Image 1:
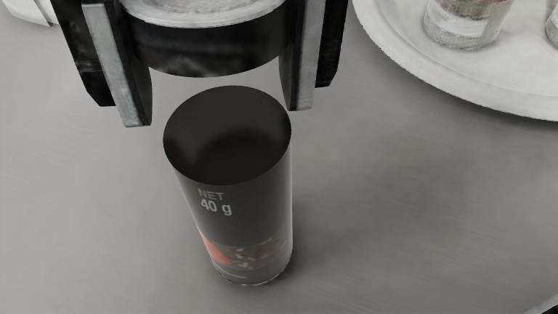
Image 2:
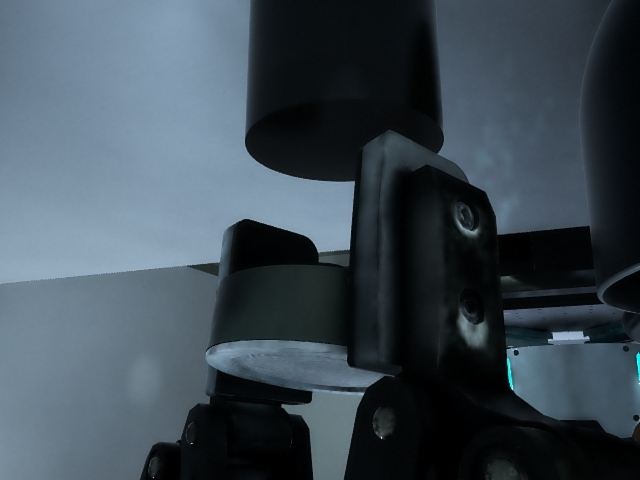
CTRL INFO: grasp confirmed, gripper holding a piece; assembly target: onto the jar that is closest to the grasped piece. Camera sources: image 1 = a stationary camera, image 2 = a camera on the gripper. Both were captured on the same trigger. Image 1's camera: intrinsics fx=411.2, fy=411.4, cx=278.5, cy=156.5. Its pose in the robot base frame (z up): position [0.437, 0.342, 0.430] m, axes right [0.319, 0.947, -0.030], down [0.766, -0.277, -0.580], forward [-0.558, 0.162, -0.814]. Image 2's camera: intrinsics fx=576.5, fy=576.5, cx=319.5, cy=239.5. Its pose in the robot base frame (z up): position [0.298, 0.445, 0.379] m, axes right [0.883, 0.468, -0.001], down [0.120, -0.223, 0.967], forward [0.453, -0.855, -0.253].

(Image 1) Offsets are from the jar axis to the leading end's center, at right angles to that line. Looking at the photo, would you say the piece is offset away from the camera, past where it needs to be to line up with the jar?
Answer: Yes
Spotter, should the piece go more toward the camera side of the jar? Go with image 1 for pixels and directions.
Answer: Yes
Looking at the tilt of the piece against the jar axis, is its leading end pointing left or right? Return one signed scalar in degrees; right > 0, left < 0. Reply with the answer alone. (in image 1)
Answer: -4
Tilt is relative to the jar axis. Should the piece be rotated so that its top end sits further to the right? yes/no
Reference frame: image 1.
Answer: no
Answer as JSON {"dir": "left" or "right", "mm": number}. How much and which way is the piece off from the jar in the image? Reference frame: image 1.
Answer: {"dir": "right", "mm": 1.3}
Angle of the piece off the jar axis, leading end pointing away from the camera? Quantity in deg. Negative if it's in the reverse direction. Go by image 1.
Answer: -10
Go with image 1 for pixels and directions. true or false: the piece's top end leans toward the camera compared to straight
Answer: false
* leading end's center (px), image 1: x=212, y=33
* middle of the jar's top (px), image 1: x=227, y=130
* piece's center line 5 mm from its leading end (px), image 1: x=210, y=14
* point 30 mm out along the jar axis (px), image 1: x=211, y=56
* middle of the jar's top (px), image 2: x=343, y=147
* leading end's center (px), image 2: x=327, y=304
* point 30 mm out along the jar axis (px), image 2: x=345, y=292
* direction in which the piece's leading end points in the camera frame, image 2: [0.11, -0.91, 0.39]
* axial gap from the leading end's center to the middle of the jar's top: 33.0 mm
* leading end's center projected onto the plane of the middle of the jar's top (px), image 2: x=327, y=139
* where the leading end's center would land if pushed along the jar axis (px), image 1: x=229, y=118
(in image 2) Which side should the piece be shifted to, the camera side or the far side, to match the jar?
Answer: The far side, 4.0 mm.
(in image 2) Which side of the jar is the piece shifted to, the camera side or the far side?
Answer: The camera side, 4.0 mm.
